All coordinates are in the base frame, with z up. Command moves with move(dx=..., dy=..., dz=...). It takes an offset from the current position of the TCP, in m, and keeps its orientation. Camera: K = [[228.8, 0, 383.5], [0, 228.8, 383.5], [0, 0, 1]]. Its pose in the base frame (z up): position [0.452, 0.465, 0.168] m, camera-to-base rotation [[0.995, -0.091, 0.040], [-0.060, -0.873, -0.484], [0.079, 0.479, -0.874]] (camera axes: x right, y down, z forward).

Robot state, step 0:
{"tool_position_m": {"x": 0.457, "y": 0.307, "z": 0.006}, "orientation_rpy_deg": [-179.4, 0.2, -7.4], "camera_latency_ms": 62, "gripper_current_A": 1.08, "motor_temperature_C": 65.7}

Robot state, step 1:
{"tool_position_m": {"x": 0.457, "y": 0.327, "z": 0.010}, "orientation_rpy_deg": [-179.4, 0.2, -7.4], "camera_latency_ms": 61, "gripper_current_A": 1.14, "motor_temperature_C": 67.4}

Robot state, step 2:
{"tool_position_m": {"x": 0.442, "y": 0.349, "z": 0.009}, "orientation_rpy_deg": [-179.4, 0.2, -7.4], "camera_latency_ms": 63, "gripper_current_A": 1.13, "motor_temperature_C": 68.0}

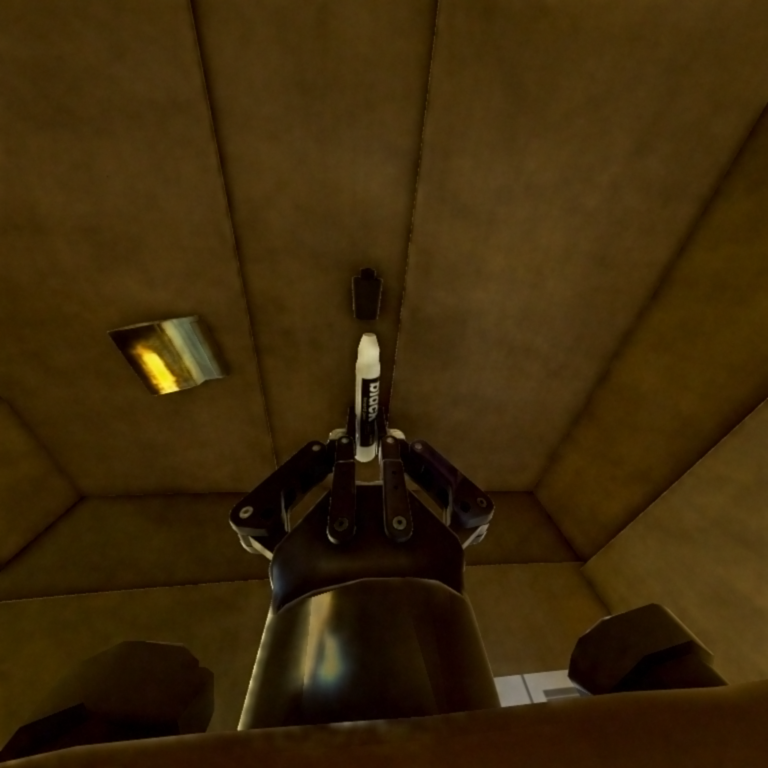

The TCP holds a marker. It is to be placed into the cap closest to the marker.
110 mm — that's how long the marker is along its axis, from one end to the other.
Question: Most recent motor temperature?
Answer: 68.0 C
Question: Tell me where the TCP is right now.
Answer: {"x": 0.442, "y": 0.349, "z": 0.009}
